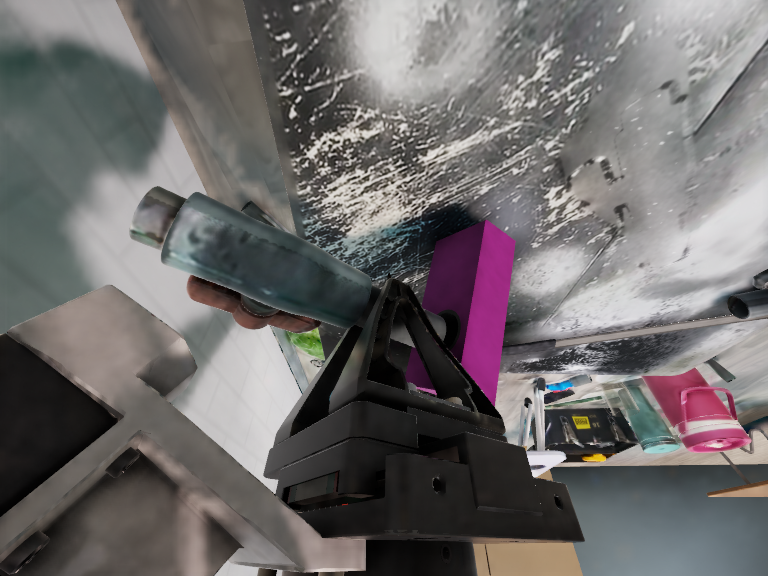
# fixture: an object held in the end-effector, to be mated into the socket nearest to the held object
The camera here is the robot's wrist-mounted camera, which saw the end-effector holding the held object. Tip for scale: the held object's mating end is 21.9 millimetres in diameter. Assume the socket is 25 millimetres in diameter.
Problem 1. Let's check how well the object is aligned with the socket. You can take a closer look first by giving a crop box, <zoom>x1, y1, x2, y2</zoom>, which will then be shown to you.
<zoom>300, 240, 500, 440</zoom>
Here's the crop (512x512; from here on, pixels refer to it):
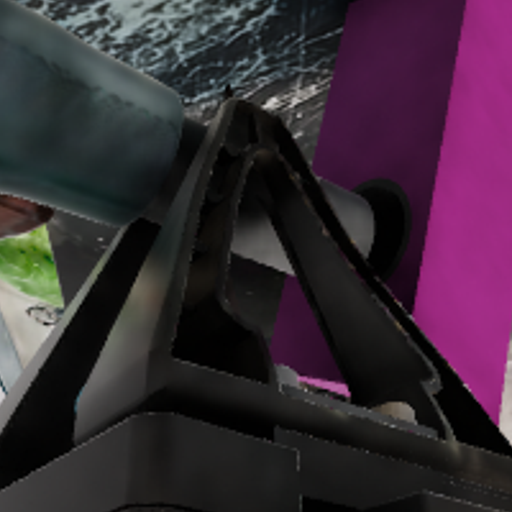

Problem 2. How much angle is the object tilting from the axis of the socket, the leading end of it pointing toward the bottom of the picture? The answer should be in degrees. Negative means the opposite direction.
-1

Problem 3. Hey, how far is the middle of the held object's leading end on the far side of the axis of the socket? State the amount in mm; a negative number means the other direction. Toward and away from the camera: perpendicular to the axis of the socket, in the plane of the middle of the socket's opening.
-3

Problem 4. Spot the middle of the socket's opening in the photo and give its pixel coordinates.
(364, 236)

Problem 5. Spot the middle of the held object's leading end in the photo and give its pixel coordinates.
(341, 240)

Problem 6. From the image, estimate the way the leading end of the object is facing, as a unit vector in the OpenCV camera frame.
[0.82, 0.38, 0.43]

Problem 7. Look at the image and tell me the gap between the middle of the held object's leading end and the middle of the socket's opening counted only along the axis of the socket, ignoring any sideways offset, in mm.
8

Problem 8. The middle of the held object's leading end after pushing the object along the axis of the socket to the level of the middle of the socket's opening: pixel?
(366, 251)

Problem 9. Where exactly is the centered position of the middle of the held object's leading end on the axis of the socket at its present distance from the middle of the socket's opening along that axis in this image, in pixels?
(339, 224)
